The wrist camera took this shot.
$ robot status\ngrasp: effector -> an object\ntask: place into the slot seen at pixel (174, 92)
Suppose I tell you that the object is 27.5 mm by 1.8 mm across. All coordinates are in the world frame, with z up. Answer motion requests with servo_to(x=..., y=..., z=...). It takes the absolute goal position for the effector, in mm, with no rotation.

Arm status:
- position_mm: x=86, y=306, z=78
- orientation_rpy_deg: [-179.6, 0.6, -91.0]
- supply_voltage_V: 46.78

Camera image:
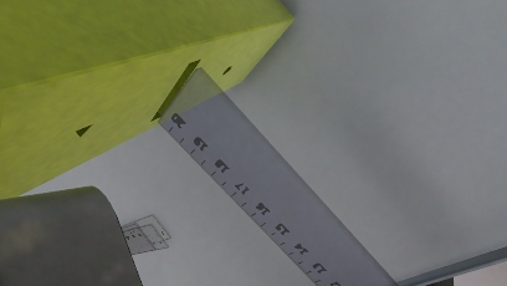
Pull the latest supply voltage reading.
46.78 V

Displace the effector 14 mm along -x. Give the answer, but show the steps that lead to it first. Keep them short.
Now at x=86, y=306, z=78
Move by x=-14, y=0, z=0
x: 86 - 14 = 72
y: 306 + 0 = 306
z: 78 + 0 = 78
Answer: servo_to(x=72, y=306, z=78)
